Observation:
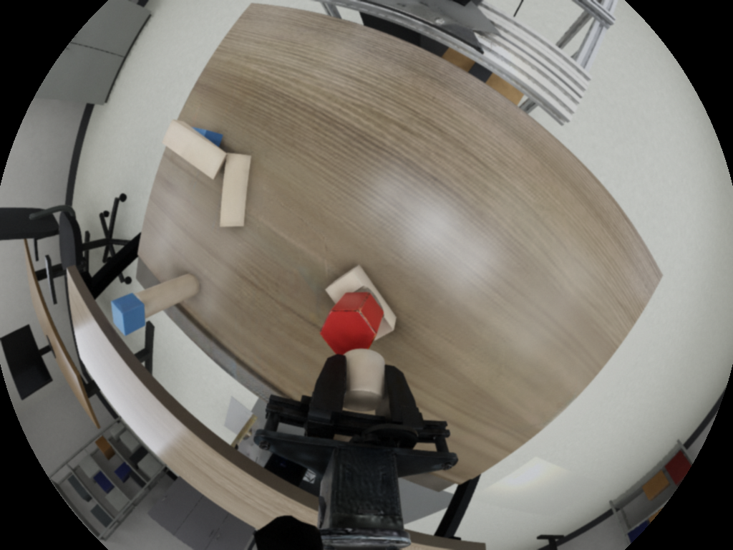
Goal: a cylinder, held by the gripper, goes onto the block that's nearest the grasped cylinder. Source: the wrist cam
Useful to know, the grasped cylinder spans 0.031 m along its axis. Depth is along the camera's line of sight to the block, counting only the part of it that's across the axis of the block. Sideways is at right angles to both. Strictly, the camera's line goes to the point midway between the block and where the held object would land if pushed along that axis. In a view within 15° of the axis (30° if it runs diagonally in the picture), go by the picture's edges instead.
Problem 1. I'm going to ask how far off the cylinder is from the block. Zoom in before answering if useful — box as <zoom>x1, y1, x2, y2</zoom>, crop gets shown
<zoom>270, 280, 460, 470</zoom>
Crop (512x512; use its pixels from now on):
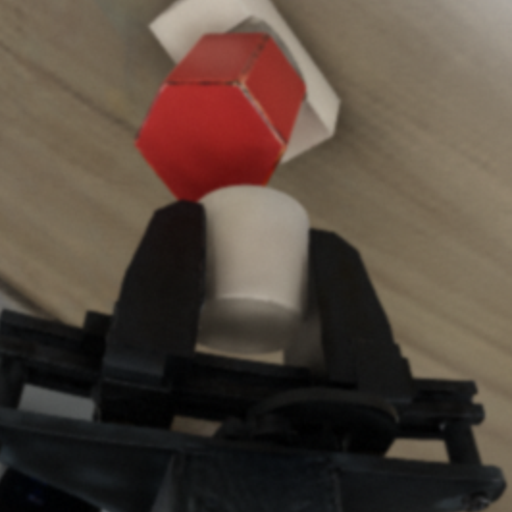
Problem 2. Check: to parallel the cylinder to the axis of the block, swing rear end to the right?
No
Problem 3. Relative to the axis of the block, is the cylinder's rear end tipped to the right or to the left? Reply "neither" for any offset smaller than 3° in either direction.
Right
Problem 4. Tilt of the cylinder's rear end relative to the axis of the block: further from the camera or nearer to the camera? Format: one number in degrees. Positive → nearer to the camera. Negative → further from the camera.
-16.0
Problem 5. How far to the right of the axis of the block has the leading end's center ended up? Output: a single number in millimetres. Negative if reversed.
17.9
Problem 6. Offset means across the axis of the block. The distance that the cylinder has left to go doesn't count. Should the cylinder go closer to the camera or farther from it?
Closer
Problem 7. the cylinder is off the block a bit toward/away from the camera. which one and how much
away, 5.1 mm
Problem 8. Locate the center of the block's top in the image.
[207, 146]
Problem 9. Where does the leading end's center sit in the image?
[250, 220]
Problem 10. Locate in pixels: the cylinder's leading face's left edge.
[193, 206]
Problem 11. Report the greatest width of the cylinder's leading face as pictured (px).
117
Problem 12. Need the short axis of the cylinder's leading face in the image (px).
68
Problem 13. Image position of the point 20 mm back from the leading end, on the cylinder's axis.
[245, 288]
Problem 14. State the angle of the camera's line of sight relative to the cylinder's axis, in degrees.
53.6
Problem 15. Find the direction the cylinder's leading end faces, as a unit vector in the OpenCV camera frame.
[0.04, -0.57, 0.82]
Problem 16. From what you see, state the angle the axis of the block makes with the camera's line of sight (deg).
31.3
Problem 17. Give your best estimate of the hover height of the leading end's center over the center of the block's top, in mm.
15.3
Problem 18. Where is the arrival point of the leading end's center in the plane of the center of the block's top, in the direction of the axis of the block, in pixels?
[261, 189]
